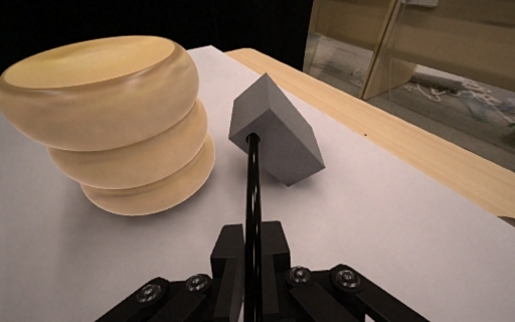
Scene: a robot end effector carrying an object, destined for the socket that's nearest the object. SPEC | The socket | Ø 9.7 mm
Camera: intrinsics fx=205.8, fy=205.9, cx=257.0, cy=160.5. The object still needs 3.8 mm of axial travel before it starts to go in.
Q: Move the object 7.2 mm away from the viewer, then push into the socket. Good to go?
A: Yes. It's already straight, so go ahead.
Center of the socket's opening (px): [252, 139]
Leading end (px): [253, 134]
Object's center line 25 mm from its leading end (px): [253, 162]
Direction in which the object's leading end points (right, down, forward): [-0.02, -0.69, 0.72]
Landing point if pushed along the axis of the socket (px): [253, 130]
